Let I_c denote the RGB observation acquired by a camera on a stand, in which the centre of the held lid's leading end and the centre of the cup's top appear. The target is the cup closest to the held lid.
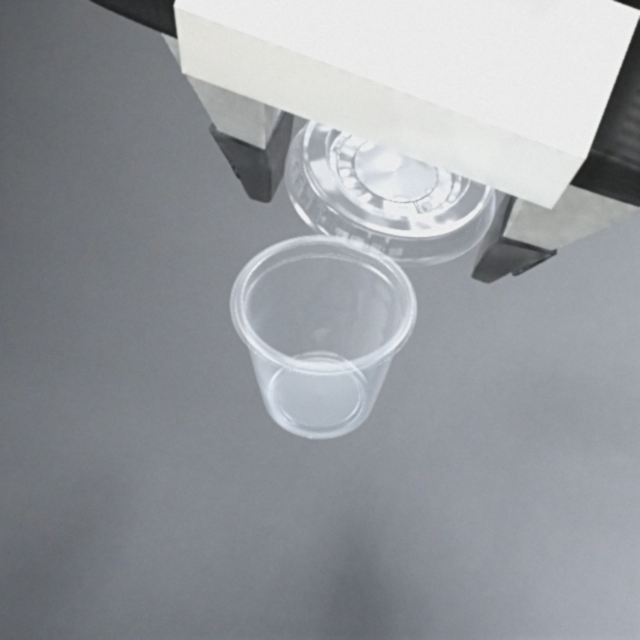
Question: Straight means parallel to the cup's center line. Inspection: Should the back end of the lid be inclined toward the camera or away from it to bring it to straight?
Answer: The back end should be inclined 2.3° away from the camera.
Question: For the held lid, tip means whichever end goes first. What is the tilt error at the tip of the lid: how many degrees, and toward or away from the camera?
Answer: 2.3° away from the camera
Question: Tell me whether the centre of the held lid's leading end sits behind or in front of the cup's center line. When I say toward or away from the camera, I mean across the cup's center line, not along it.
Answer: Behind
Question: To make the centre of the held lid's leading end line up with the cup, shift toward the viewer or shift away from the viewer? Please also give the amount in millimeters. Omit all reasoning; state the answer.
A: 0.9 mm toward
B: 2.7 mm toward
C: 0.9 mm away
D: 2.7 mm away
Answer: A
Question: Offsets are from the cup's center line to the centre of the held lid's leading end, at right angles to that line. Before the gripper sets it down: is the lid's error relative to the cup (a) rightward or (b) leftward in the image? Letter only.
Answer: a
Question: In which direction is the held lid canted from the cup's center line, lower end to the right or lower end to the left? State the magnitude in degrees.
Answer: 9.1° left
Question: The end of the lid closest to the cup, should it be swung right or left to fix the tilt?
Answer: It should be swung right.
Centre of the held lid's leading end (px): (390, 183)
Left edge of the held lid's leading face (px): (284, 164)
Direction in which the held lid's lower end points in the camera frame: [-0.19, 0.61, 0.77]
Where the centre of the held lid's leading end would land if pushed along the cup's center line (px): (380, 301)
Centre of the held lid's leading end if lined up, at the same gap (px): (330, 182)
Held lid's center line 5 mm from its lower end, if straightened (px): (392, 167)
